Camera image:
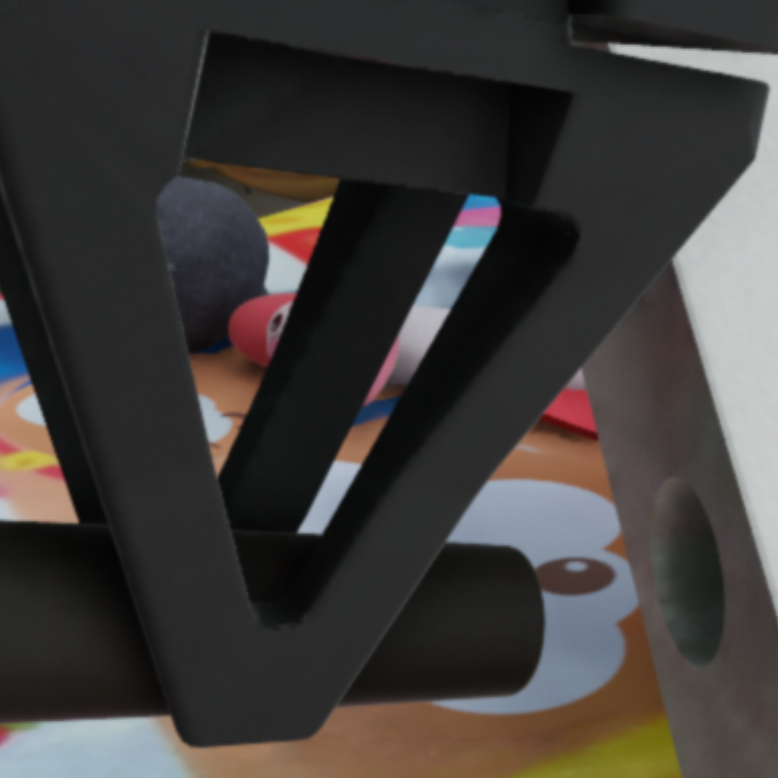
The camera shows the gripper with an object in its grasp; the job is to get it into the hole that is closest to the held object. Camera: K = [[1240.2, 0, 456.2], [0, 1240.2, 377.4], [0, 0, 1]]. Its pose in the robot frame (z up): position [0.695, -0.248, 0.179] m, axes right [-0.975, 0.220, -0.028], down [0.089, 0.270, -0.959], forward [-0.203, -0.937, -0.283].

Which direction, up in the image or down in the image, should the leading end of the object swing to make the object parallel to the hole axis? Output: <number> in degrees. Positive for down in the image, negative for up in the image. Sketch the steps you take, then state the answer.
Leading end at [511, 620]
50 mm back along its center line: [86, 620]
If it were straight, that would be at [83, 676]
The difference has a component of 54.1 px up in the image
At about 9.37 px/mm, that's 54.1 / 9.37 = 5.8 mm
Its back end leans asin(5.8 / 50) = 7° that way, so its leading end points down in the image
Answer: -7
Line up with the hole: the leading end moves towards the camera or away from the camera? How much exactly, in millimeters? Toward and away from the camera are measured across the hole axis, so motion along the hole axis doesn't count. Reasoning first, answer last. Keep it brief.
Leading end at [511, 620], hole at [684, 570]
Gap along the axis ≈ 23.6 mm
Pushed straight in, it lands at [693, 595]
Its miss has a component of 4.6 px towards the camera
Scale that way ≈ 2.9 px/mm
Offset = 4.6 / 2.9 = 1.6 mm
Answer: Away, 1.6 mm
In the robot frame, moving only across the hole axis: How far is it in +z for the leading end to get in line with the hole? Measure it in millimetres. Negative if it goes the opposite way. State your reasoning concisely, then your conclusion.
Move down in the image ≈ -3.2 mm, along [0.00, 0.46, -0.89]
Move away from the camera ≈ 1.6 mm, along [0.00, -0.89, -0.46]
z: -3.2 × -0.89 + 1.6 × -0.46 = 2.1 mm
Answer: 2.1
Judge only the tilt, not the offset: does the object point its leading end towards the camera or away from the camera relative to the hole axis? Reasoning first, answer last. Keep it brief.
If it were straight, the object would be seen about 77° from end-on
It's seen about 62° from end-on
Its back end leans 77 - 62 = 15° towards the camera, so its leading end points away from the camera
Answer: Away
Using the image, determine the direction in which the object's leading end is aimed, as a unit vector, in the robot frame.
[-0.96, -0.18, -0.22]
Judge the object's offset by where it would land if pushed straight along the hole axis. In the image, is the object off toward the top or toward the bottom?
Bottom
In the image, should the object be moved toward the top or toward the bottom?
Top
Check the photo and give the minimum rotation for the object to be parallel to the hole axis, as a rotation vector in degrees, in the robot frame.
[0, 13, -10]
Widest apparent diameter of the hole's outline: 191 px
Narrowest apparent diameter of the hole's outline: 68 px
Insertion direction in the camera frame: [0.98, -0.09, 0.20]
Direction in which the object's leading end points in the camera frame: [0.90, 0.08, 0.42]
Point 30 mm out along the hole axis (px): [454, 600]
